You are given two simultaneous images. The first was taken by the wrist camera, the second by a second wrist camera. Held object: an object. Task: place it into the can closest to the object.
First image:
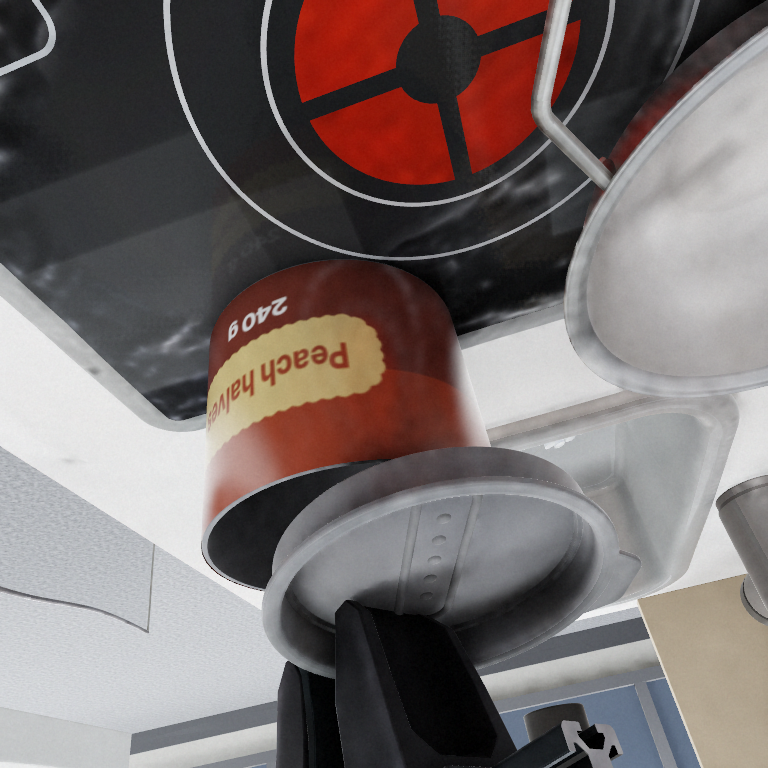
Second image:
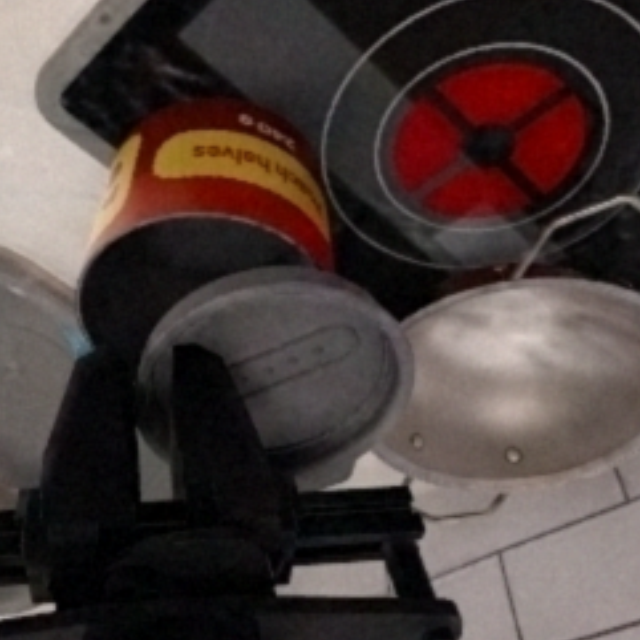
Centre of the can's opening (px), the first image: (359, 539)
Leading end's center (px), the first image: (432, 553)
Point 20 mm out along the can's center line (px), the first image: (371, 634)
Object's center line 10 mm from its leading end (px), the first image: (444, 599)
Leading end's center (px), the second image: (266, 366)
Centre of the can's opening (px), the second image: (204, 317)
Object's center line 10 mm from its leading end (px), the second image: (274, 396)
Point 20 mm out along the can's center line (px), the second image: (199, 379)
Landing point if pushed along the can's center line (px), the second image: (266, 338)
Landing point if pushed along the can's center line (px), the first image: (423, 509)
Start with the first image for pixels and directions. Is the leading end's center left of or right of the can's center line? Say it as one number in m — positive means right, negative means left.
0.014
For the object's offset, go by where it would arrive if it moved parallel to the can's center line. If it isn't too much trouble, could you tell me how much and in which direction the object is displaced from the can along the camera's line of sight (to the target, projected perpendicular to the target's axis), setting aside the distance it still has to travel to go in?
9 mm toward the camera
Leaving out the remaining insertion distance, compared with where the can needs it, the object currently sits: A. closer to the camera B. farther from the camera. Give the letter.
A
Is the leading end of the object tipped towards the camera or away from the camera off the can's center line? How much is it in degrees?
Away, 11°
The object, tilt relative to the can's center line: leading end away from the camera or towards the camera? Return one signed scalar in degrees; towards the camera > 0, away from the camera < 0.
-11
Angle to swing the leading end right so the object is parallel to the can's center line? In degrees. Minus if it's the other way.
2
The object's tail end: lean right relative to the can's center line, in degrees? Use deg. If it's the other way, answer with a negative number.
2
